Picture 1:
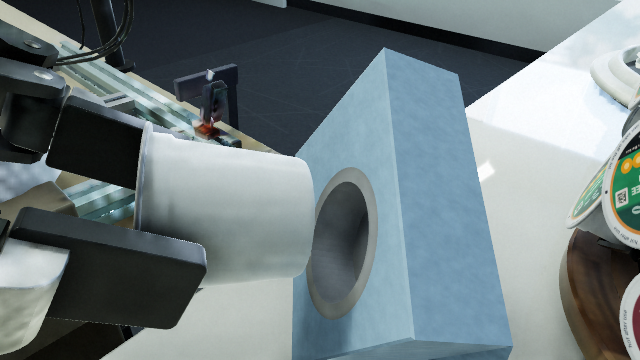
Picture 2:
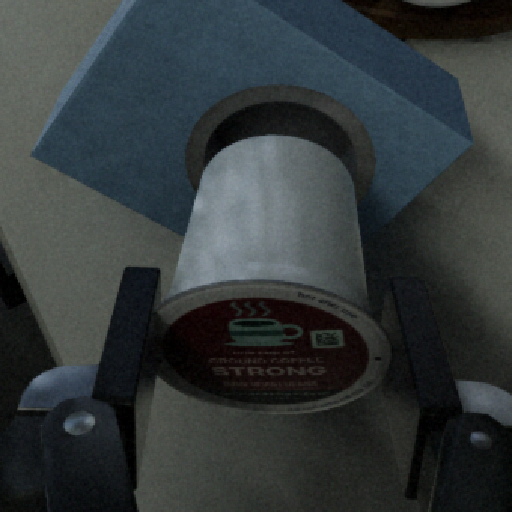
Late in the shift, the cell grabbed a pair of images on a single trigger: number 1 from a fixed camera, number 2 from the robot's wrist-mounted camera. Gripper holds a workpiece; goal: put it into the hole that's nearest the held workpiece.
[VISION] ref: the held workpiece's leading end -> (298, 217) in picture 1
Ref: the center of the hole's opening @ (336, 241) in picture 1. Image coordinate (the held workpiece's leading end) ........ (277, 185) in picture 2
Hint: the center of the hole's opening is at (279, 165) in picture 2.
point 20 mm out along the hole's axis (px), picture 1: (279, 231)
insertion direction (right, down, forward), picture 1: [0.90, 0.19, 0.39]
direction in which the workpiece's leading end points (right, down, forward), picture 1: [0.95, 0.05, 0.31]
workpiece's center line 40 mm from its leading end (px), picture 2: (265, 335)
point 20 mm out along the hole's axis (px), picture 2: (276, 217)
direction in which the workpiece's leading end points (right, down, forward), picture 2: [0.06, -0.69, 0.72]
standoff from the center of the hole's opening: 16 mm
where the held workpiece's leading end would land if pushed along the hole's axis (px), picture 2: (280, 145)
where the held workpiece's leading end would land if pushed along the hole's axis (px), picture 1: (344, 225)
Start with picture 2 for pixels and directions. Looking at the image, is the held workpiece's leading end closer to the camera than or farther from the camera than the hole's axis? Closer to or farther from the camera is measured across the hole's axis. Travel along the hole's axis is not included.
closer
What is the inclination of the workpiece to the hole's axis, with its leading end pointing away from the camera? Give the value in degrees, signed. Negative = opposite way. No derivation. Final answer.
-10
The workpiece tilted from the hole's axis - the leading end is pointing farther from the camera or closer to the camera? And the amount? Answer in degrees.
closer, 10 degrees
